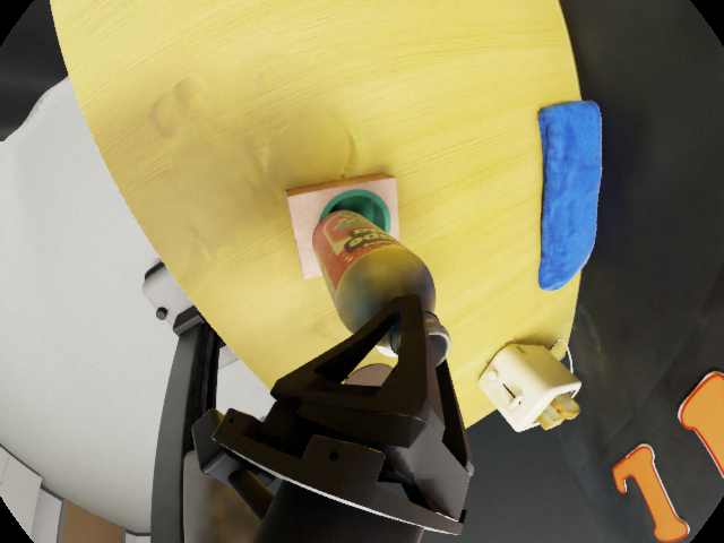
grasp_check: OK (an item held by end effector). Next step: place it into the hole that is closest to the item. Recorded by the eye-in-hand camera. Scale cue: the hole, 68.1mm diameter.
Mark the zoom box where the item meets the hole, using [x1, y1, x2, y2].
[240, 160, 450, 370]
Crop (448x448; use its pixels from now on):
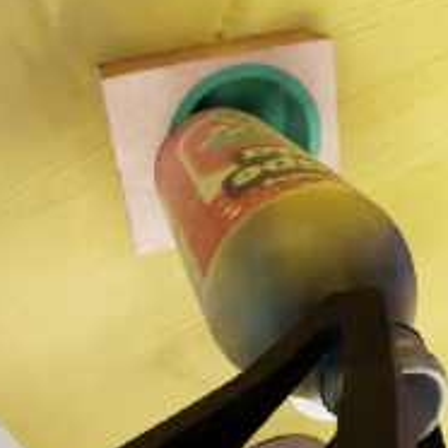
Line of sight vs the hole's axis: 25°
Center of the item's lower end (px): [219, 171]
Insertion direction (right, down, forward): [-0.32, -0.44, 0.84]
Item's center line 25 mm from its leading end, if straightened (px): [233, 190]
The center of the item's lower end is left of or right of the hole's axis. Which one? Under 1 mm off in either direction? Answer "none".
Left
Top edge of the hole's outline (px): [246, 76]
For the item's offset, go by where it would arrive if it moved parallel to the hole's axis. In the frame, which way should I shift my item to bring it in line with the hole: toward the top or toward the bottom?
top
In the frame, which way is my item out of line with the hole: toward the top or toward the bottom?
bottom
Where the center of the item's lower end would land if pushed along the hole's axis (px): [216, 168]
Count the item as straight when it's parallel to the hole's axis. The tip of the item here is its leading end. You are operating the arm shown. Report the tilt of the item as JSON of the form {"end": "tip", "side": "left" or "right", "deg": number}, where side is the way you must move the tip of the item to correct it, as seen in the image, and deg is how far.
{"end": "tip", "side": "left", "deg": 3}
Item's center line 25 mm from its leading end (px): [230, 186]
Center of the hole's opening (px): [246, 142]
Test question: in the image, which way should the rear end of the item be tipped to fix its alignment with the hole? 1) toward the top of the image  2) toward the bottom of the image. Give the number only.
2
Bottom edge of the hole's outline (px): [247, 204]
